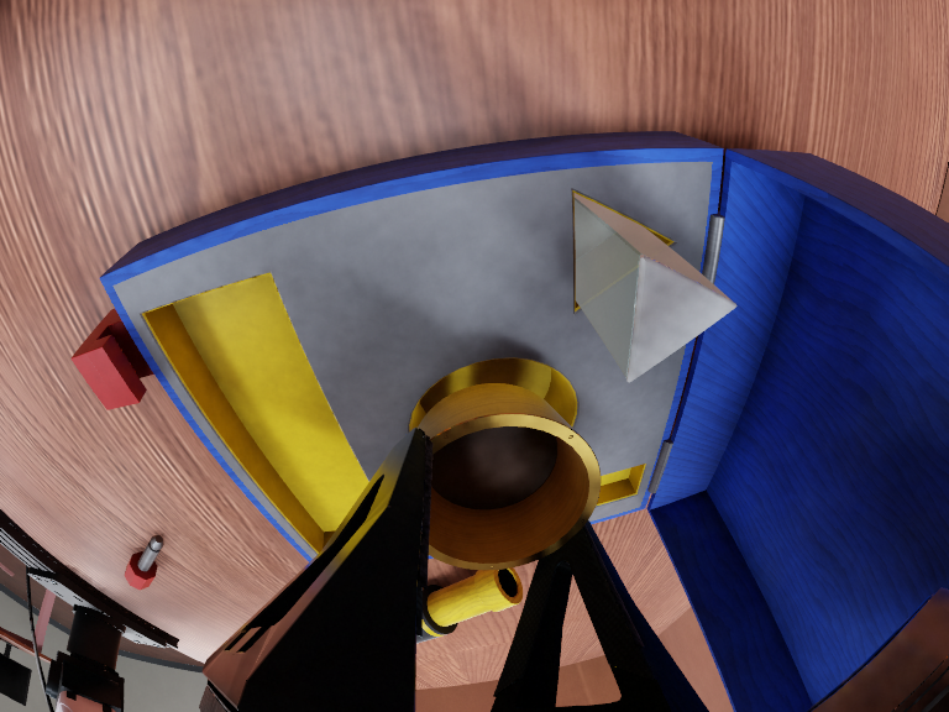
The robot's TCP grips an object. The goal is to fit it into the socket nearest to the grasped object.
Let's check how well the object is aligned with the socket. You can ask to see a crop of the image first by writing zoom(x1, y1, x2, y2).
zoom(300, 270, 680, 650)
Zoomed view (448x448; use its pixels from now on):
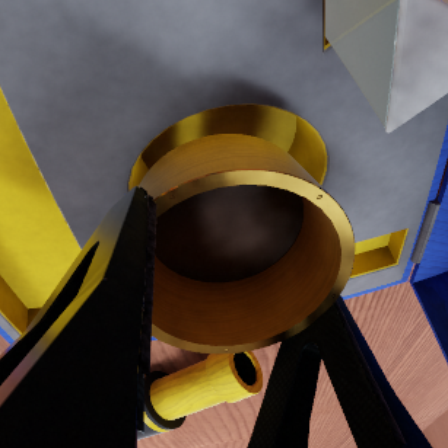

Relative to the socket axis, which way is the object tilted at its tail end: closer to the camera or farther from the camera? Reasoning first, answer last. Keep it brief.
If it were straight, the object would be seen about 52° from end-on
It's seen about 35° from end-on
Its tail end leans 52 - 35 = 17° closer to the camera, so its leading end points farther from the camera
Final answer: closer
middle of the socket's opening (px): (230, 185)
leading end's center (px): (223, 214)
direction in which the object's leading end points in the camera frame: [-0.09, -0.36, 0.93]
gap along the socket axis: 10.1 mm
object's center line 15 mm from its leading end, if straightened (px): (233, 258)
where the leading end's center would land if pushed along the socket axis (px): (217, 188)
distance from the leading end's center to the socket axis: 3.9 mm
